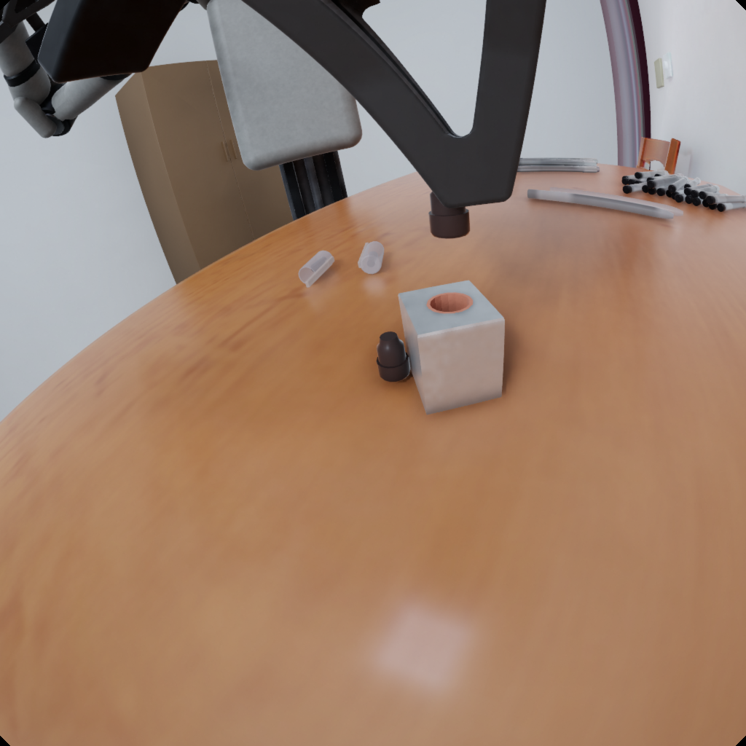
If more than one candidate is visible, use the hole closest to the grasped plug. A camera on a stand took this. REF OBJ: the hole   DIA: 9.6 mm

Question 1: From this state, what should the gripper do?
Shift the grasped plug 2 mm left and 2 mm closer to the camera. Then slide it straight in.
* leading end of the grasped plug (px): (450, 235)
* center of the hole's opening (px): (449, 302)
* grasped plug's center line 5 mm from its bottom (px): (448, 214)
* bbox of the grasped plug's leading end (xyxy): [431, 229, 470, 240]
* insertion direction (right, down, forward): [0.18, 0.79, 0.59]
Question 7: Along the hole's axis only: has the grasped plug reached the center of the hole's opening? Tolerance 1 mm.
no
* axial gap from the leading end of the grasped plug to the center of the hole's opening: 16 mm
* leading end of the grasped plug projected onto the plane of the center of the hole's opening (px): (456, 298)
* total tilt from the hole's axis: 1°
